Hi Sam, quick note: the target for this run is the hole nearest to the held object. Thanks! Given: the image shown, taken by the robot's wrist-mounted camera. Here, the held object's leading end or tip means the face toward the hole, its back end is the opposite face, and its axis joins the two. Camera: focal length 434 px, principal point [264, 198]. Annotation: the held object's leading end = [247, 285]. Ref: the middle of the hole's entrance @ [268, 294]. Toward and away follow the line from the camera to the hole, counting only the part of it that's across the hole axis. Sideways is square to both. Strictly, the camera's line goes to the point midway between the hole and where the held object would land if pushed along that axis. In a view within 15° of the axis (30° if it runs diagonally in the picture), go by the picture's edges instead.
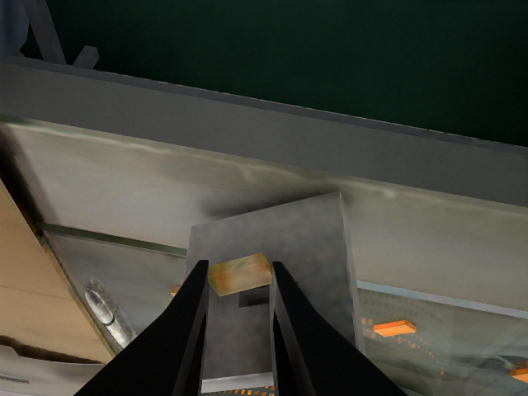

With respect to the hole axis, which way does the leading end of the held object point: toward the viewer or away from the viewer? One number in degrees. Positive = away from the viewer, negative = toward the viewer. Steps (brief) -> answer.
Leading end at [247, 285]
10 mm back along its center line: [235, 268]
If it were straight, that would be at [233, 270]
The difference has a component of 0.2 px away from the viewer
At about 2.54 px/mm, that's 0.2 / 2.54 = 0.1 mm
Its back end leans asin(0.1 / 10) = 1° that way, so its leading end points toward the viewer
Final answer: -1

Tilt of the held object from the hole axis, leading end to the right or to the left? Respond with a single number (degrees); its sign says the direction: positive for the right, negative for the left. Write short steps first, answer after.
Leading end at [247, 285]
10 mm back along its center line: [235, 268]
If it were straight, that would be at [233, 270]
The difference has a component of 2.7 px to the right
At about 3.34 px/mm, that's 2.7 / 3.34 = 0.8 mm
Its back end leans asin(0.8 / 10) = 5° that way, so its leading end points to the left
Final answer: -5

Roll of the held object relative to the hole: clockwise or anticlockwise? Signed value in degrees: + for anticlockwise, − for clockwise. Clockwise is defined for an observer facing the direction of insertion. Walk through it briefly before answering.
Across its leading end, its midline runs from [219, 292] to [275, 277]
Matched to the hole, that would run from [219, 289] to [275, 280]
So it's rolled about 7° anticlockwise
Final answer: +7

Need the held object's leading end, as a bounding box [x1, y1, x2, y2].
[219, 273, 276, 296]

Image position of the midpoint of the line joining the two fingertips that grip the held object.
[240, 274]

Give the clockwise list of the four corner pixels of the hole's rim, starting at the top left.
[239, 292], [298, 281], [298, 297], [238, 307]

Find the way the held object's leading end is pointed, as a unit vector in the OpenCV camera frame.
[0.33, 0.64, 0.69]

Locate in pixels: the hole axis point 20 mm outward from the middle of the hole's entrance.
[243, 266]

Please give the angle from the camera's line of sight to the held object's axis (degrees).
38°

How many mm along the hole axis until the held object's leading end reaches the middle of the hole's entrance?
12.0 mm

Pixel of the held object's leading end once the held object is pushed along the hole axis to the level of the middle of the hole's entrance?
[261, 300]
